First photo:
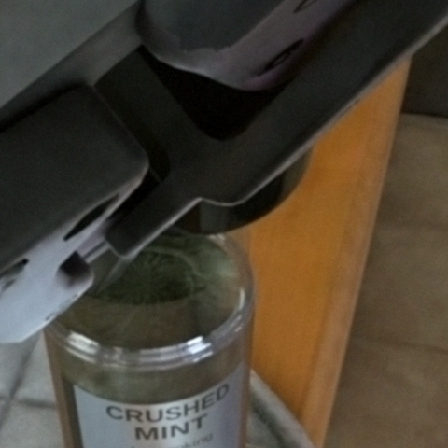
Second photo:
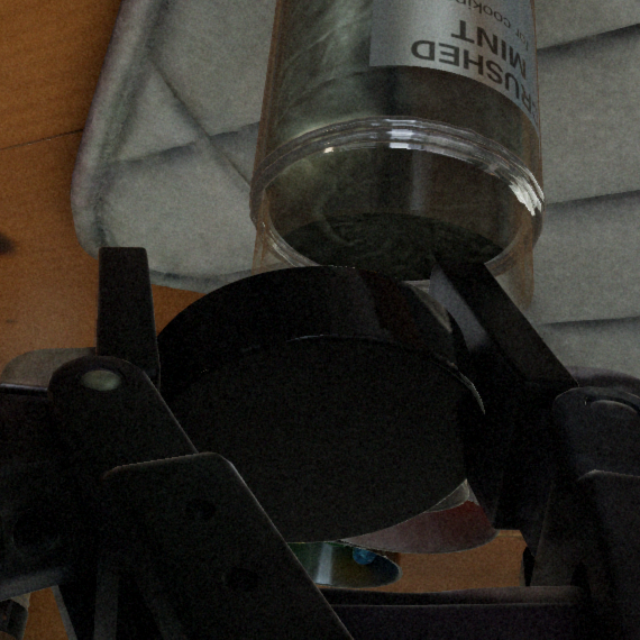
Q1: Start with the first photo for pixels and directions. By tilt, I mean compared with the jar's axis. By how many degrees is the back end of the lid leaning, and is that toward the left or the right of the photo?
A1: 2°, toward the right.
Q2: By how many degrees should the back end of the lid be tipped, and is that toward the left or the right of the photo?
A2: 2°, toward the left.
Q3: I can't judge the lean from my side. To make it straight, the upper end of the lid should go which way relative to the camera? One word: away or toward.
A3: away
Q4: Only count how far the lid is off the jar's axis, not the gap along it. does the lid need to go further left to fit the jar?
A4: yes
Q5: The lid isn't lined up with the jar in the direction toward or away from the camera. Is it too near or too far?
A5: Too far
